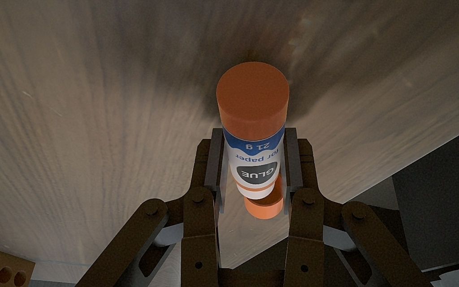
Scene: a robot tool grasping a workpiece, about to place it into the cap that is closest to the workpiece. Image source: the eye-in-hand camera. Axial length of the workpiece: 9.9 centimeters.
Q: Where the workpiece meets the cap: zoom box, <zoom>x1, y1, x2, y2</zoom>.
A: <zoom>180, 90, 320, 230</zoom>
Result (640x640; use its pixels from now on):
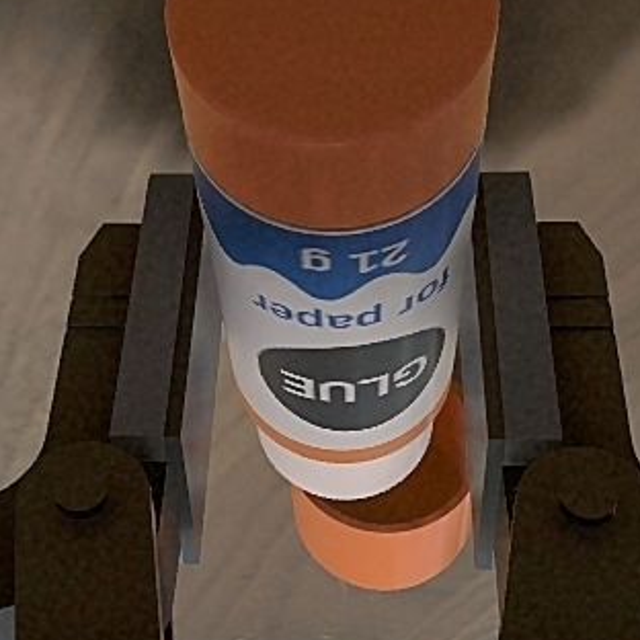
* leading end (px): (344, 414)
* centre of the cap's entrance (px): (384, 439)
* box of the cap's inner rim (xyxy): [296, 361, 472, 522]
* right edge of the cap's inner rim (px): (475, 440)
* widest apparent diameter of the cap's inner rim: 180 px
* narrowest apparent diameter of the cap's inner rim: 160 px
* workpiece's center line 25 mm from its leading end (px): (342, 345)
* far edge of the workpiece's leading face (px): (344, 333)
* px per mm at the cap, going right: 7.1
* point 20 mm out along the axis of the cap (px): (386, 375)
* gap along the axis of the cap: 4.2 mm
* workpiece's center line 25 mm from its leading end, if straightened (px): (342, 329)
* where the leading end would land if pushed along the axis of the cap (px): (344, 427)
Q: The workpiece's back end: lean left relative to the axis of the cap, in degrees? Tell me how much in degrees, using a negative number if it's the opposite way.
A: 0
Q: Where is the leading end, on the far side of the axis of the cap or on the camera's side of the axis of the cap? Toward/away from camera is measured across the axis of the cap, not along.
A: far side
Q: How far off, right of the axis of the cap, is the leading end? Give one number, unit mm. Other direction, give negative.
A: -5.6
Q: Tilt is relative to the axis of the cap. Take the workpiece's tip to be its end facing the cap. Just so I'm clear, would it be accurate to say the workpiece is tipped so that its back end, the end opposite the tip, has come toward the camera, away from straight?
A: Yes
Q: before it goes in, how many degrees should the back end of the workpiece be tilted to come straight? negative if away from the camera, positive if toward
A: -5°
